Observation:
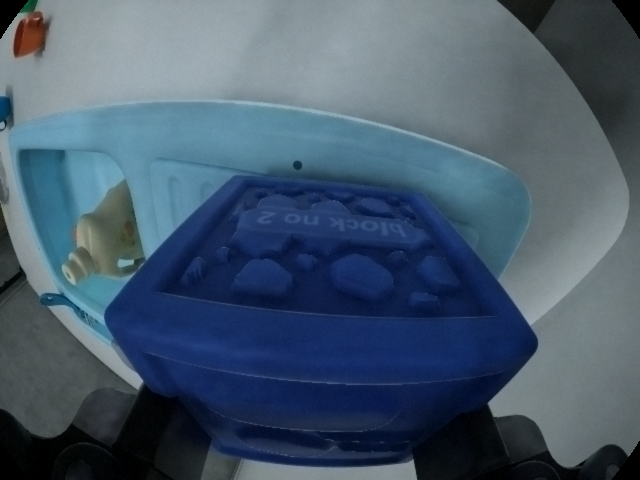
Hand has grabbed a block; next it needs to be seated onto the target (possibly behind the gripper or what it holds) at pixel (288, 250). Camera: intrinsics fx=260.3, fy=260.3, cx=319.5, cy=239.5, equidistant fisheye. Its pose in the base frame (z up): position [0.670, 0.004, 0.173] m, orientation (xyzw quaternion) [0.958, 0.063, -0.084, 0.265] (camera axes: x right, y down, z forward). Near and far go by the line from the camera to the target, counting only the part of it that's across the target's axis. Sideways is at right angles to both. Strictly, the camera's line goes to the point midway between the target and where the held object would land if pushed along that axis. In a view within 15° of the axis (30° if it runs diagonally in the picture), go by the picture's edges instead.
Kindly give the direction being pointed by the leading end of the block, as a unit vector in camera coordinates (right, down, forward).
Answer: [0.02, -0.49, 0.87]
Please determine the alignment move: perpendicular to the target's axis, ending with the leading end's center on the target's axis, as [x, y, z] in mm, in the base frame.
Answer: [-13.3, -3.4, 0.0]
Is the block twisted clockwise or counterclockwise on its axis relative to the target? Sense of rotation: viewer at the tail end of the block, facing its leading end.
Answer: counterclockwise
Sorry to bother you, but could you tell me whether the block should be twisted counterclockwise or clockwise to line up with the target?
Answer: Clockwise
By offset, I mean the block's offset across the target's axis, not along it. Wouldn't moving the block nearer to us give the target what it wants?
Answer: No
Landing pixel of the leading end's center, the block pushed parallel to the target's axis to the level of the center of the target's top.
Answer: [326, 249]
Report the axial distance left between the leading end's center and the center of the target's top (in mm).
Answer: 8.3
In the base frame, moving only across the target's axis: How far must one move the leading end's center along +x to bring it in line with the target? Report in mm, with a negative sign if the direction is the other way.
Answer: -13.3
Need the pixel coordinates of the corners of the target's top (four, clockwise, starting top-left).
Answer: [147, 158], [485, 229], [426, 333], [163, 262]
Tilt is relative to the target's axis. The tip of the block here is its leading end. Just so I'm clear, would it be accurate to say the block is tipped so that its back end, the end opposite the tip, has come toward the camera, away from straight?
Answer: Yes
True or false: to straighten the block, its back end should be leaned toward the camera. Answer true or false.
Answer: false
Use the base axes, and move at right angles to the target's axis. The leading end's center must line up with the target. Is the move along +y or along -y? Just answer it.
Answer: -y
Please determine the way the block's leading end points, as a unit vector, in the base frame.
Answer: [-0.17, -0.03, -0.99]
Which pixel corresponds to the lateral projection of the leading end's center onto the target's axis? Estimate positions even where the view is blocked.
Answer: [280, 264]
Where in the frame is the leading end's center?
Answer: [321, 263]
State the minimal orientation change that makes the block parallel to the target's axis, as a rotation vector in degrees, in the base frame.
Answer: [2, -10, 0]
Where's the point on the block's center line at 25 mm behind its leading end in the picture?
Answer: [319, 323]
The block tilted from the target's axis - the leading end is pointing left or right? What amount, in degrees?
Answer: 9° left
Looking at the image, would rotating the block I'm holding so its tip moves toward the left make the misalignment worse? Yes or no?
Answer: Yes
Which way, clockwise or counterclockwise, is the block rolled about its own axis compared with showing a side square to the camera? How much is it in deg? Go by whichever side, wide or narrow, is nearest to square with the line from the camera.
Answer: 4° clockwise
